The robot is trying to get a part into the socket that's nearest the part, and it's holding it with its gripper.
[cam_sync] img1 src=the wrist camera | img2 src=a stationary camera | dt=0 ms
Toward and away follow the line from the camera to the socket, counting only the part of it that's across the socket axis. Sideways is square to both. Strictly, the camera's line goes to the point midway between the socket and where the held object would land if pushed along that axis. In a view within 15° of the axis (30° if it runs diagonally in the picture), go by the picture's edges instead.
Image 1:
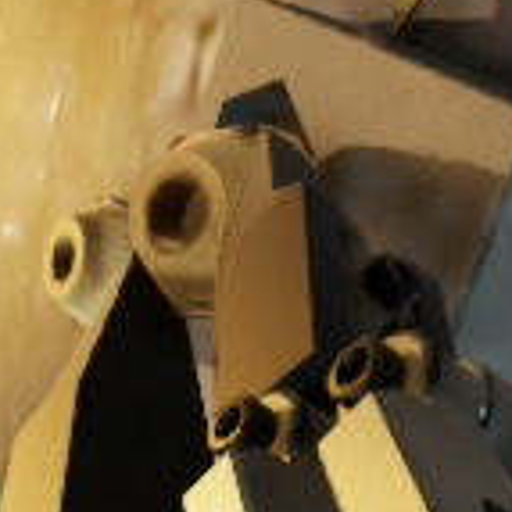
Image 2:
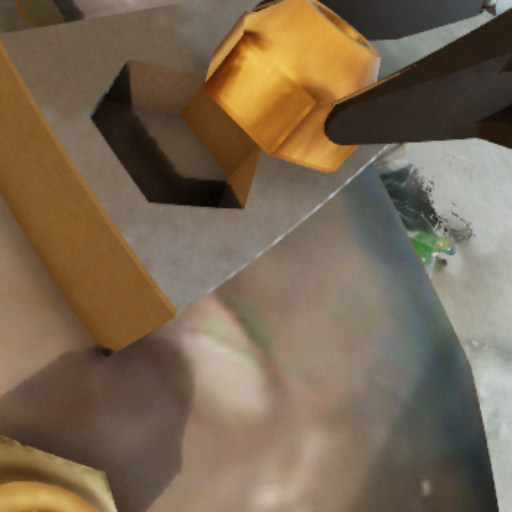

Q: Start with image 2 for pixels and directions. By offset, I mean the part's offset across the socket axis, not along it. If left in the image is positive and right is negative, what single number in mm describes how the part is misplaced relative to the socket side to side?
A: -8.0 mm
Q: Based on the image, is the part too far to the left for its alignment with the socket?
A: No
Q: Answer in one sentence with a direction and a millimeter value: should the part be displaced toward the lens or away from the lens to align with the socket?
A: It should be displaced 10.9 mm toward the lens.
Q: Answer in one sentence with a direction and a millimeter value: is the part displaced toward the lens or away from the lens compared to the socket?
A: It is displaced 10.9 mm away from the lens.
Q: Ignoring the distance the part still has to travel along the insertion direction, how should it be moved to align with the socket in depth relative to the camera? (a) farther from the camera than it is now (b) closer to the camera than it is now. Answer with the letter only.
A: b
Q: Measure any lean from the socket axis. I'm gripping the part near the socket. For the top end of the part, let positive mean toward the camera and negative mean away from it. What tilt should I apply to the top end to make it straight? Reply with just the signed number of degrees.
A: 18
